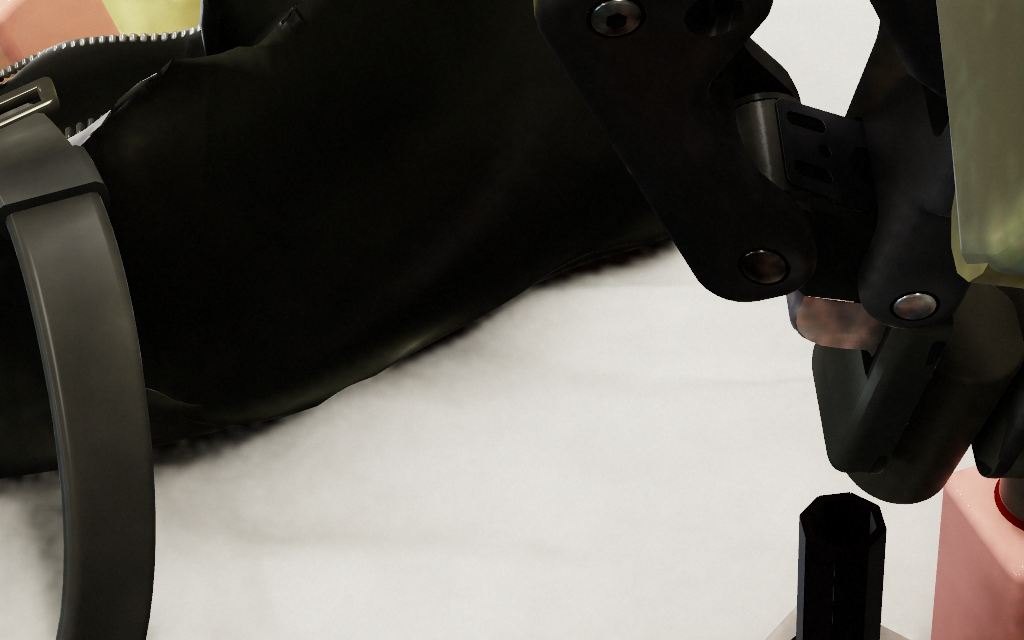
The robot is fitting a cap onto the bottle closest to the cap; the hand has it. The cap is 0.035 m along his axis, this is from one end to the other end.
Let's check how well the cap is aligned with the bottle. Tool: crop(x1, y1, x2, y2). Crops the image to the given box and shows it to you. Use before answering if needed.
crop(574, 190, 1024, 640)
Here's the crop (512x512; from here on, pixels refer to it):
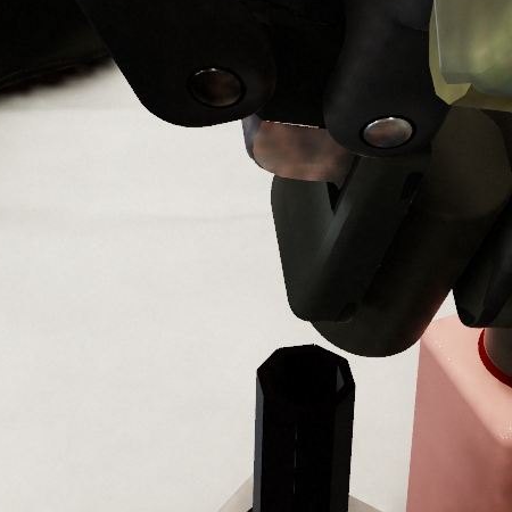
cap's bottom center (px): [364, 298]
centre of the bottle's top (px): [305, 377]
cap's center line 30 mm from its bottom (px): [435, 177]
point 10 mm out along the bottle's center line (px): [308, 321]
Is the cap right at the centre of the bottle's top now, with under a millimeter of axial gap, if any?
no
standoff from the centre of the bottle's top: 1.17 cm
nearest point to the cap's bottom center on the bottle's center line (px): [308, 311]
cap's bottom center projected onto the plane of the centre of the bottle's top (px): [360, 364]
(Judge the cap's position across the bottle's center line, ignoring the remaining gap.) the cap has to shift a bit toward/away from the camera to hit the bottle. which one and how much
toward, 3.0 mm
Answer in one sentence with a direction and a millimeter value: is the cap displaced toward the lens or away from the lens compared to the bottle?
It is displaced 3.0 mm away from the lens.
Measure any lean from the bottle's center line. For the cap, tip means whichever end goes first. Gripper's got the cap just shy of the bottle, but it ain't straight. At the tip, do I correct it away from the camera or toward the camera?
Toward
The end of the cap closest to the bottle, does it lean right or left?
It leans left.
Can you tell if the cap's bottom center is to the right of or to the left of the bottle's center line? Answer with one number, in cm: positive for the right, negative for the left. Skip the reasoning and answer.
0.68
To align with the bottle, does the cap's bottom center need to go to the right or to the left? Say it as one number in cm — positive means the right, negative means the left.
-0.68
